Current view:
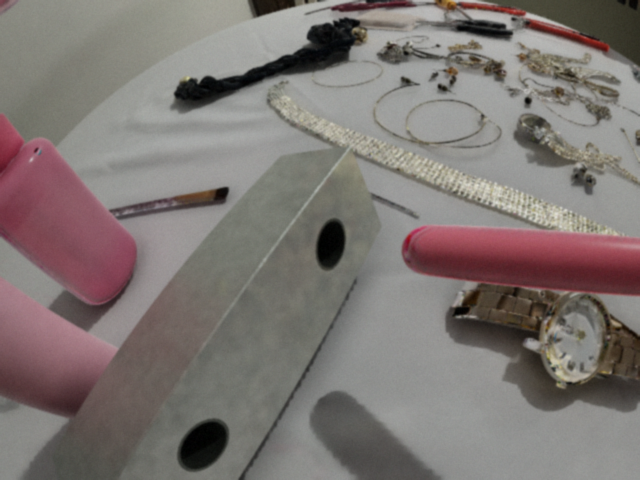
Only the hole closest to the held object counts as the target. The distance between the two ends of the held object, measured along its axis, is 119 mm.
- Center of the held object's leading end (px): (403, 247)
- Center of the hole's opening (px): (331, 244)
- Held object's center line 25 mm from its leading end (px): (500, 255)
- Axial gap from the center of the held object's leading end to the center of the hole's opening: 0.0210 m
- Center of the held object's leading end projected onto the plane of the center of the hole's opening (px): (336, 241)
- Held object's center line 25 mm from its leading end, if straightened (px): (500, 257)

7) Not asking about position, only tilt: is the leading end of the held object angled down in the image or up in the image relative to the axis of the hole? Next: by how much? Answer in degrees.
0.7 deg down

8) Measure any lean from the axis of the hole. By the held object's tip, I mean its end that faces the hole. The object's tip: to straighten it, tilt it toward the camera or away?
Toward, by 1.7°.

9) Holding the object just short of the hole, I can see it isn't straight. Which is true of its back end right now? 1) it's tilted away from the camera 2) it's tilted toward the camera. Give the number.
2

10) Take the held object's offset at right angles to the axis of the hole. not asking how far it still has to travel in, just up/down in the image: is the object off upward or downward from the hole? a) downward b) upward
b

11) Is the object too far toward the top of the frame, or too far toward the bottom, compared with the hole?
Too far toward the top

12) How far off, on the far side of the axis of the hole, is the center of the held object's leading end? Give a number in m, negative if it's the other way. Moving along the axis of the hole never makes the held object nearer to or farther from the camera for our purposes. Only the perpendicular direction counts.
0.0023

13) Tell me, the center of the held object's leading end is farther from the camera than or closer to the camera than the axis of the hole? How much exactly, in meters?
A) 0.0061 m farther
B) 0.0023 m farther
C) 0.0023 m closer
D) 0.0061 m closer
B
